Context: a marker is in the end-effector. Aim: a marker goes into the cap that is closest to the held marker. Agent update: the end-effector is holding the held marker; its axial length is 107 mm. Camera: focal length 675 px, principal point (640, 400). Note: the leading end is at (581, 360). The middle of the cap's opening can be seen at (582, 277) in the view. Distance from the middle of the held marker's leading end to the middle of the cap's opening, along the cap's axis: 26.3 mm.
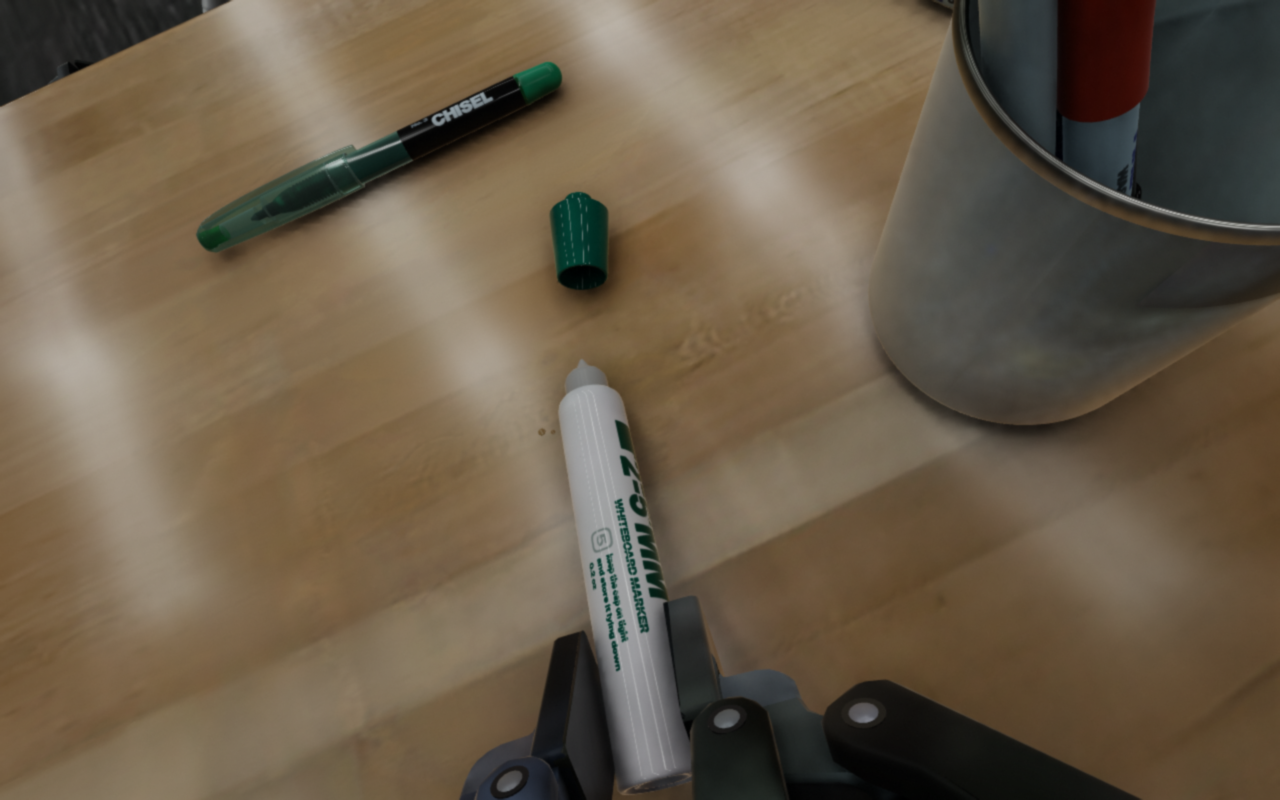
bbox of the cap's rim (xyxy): [559, 265, 605, 289]
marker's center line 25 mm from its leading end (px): (595, 432)
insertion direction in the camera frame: [-0.08, -0.94, 0.33]
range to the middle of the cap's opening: 20.3 cm
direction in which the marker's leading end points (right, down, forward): [-0.20, -0.79, 0.59]
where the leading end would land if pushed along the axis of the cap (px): (577, 278)

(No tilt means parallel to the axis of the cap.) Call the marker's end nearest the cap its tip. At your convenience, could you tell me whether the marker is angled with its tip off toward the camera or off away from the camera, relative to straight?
Away

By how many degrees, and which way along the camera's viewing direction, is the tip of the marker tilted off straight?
17° away from the camera

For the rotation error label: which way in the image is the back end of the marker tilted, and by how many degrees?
Right, 6°

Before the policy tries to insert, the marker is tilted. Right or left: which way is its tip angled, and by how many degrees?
Left, 6 degrees

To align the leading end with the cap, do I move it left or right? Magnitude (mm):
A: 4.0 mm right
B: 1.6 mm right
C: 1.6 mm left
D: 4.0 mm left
B

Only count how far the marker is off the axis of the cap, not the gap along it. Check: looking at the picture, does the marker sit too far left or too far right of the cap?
Too far left

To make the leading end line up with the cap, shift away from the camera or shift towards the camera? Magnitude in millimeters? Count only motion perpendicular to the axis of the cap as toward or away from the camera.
0.5 mm towards
